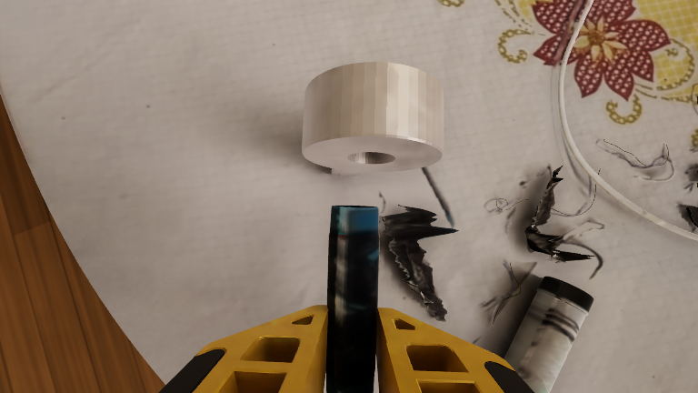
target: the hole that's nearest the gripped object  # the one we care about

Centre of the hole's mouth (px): (371, 158)
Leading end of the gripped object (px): (355, 206)
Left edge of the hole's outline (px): (347, 157)
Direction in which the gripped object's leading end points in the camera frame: [0.03, -1.00, -0.01]
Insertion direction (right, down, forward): [0.04, -0.99, 0.11]
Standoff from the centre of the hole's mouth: 18 mm
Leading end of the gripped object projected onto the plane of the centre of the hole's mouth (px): (357, 150)
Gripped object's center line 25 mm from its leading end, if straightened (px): (352, 289)
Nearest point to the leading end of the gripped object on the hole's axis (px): (369, 209)
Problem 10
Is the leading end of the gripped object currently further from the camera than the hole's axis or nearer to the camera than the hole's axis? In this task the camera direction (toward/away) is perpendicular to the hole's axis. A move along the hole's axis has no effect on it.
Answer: Nearer
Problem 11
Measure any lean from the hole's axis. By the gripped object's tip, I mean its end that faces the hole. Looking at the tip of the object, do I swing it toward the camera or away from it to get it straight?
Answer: Away
